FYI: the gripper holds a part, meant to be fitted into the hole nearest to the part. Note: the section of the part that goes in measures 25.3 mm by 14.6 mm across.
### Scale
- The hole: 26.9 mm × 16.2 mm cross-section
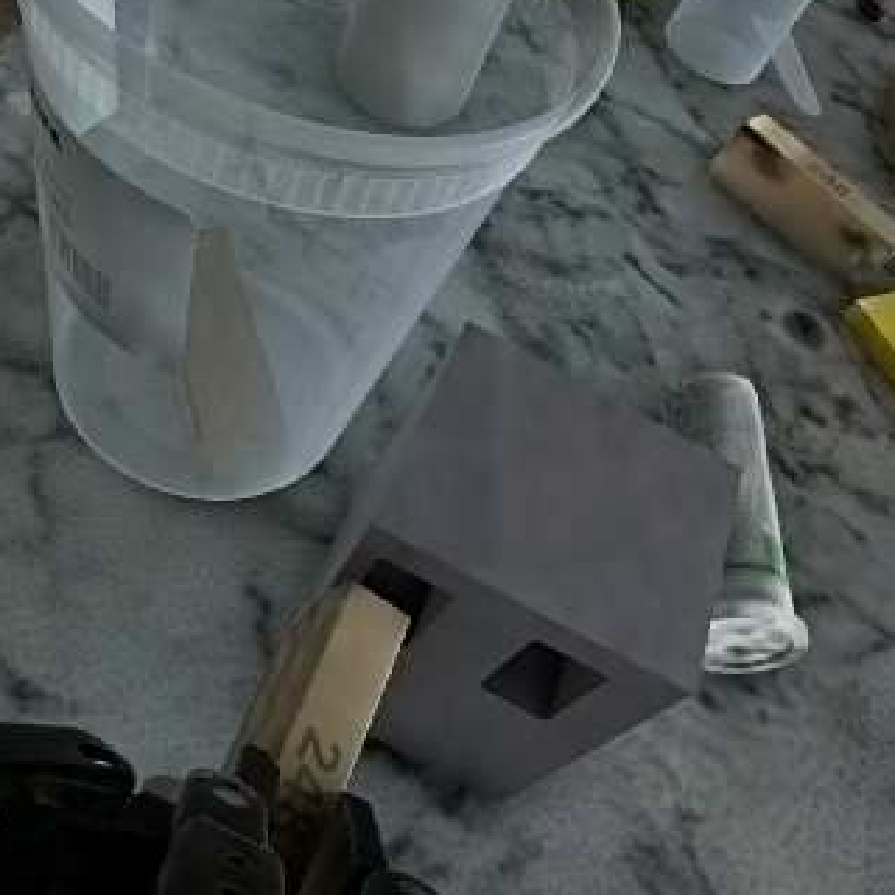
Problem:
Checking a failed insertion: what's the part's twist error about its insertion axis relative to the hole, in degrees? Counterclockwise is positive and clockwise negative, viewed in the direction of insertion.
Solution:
-15°
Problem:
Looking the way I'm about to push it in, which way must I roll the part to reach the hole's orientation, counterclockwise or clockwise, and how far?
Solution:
Counterclockwise, 15°.
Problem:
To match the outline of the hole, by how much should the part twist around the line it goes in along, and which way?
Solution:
Anticlockwise, 15°.
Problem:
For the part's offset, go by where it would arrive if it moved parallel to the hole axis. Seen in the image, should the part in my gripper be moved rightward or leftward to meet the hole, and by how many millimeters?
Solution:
Rightward, 7.2 mm
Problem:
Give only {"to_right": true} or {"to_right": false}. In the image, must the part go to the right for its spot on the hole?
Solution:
{"to_right": true}
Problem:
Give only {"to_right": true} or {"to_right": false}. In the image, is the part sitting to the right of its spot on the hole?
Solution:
{"to_right": false}
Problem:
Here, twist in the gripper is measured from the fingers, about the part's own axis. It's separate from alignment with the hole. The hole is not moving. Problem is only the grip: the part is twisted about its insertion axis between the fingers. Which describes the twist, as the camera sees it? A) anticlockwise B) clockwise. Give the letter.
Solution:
B
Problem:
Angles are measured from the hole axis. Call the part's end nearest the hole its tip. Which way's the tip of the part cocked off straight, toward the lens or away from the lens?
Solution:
Toward
